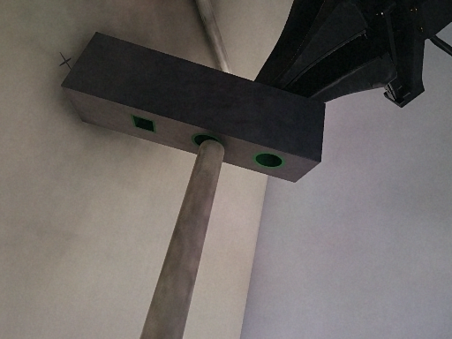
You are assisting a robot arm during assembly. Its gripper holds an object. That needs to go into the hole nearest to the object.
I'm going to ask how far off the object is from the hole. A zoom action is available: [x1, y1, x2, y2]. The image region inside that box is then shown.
[150, 110, 270, 230]
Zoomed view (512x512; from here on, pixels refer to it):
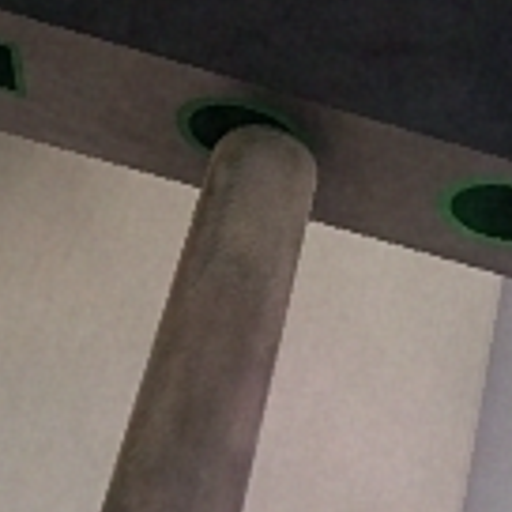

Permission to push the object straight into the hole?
Not yet. Tilt the object's back end 14° farther from the camera, pivoting on its leading end. Shift the object 3.7 mm left. Then push it straight in.

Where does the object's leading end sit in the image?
(268, 154)

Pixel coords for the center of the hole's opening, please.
(244, 137)

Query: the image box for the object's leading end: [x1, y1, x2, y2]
[218, 117, 317, 189]

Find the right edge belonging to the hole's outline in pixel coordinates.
(299, 154)

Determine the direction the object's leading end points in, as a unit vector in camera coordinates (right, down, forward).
[0.16, -0.77, 0.62]

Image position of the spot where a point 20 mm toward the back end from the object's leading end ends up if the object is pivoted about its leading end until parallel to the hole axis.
(230, 287)

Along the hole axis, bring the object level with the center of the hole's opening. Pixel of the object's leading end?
(270, 146)
